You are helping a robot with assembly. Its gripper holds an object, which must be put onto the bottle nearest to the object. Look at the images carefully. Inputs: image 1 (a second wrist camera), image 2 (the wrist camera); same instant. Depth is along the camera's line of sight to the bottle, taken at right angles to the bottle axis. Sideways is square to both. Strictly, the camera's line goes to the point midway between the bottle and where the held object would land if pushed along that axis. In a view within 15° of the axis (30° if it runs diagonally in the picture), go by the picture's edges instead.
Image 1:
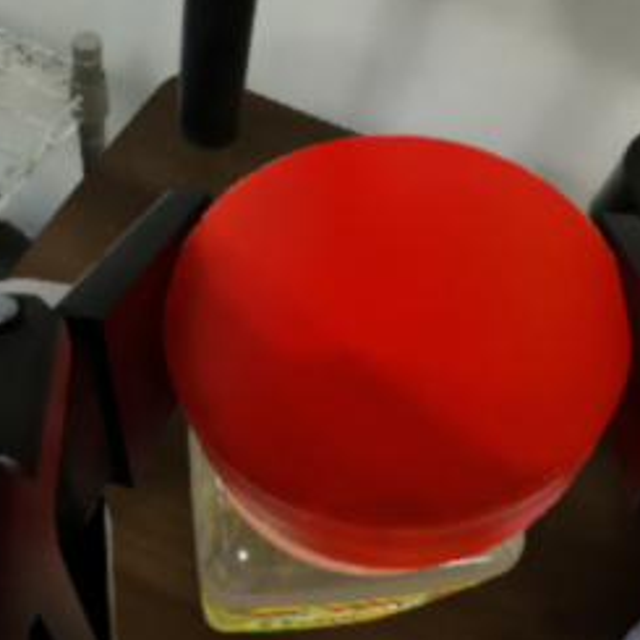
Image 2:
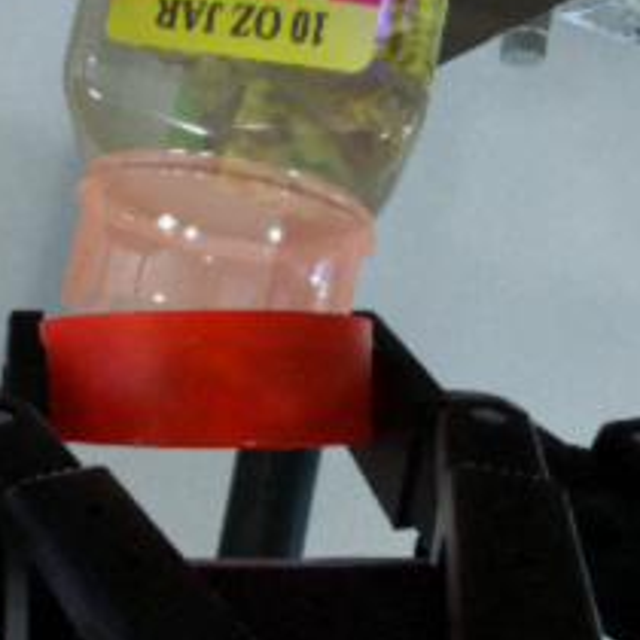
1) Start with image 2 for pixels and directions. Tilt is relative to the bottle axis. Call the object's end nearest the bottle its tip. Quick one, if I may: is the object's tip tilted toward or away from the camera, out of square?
Toward
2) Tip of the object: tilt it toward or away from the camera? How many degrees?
Away, 4°
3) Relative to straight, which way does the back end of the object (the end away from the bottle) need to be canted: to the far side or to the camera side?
Camera side
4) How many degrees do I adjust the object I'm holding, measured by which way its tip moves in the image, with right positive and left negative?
12°
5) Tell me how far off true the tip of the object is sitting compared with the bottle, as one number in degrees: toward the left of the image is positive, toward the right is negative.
12°
